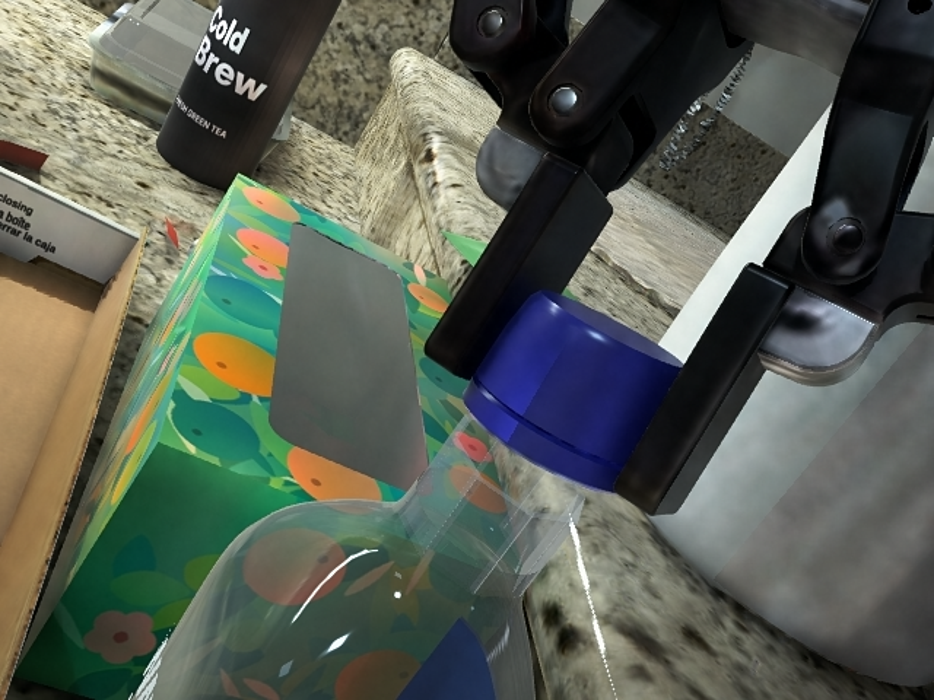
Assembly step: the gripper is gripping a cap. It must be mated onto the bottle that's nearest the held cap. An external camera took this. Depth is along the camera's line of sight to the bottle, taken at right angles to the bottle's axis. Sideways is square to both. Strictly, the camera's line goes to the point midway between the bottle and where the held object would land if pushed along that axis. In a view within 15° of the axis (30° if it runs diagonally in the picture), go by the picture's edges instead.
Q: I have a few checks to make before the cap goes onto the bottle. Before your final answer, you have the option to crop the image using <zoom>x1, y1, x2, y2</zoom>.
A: <zoom>350, 210, 720, 580</zoom>
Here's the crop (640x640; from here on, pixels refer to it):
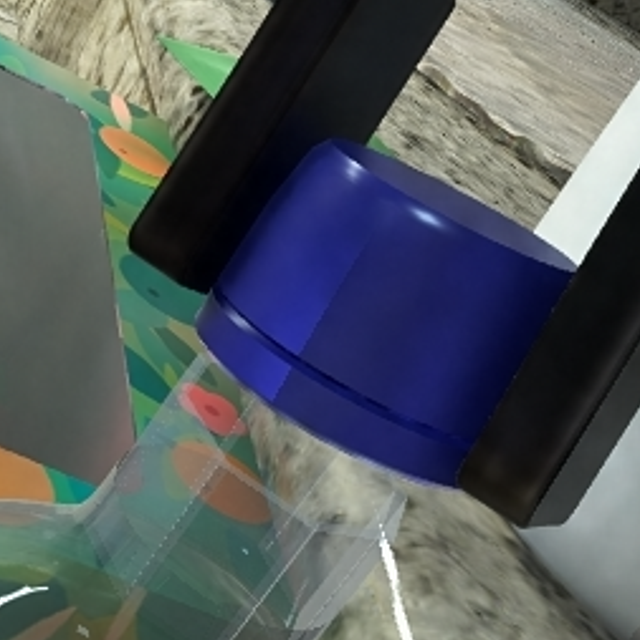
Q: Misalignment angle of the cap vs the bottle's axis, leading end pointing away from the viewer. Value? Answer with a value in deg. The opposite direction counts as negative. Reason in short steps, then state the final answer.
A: If it were straight, the cap would be seen about 67° from end-on
It's seen about 76° from end-on
Its top leans 76 - 67 = 9° away from the viewer, so its leading end points toward the viewer
Answer: -9
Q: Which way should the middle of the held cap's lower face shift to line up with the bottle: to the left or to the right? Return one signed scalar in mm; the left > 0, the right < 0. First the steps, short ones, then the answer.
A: Leading end at (342, 404), bottle at (294, 444)
Gap along the axis ≈ 5.3 mm
Pushed straight on, it lands at (311, 446)
Its miss has a component of 15.2 px to the right
Scale that way ≈ 10.76 px/mm
Offset = 15.2 / 10.76 = 1.4 mm
Answer: 1.4
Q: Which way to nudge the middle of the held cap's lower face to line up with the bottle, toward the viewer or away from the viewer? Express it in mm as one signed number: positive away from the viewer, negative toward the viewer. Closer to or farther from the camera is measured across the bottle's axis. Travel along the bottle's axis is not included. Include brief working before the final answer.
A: Leading end at (342, 404), bottle at (294, 444)
Gap along the axis ≈ 5.3 mm
Pushed straight on, it lands at (311, 446)
Its miss has a component of 8.1 px away from the viewer
Scale that way ≈ 4.49 px/mm
Offset = 8.1 / 4.49 = 1.8 mm
Answer: -1.8
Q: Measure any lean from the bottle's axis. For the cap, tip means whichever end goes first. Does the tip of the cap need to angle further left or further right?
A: Further left
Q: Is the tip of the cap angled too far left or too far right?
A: Too far right
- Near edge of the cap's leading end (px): (311, 441)
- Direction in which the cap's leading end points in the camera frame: [-0.45, 0.87, 0.20]
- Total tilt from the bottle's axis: 11°
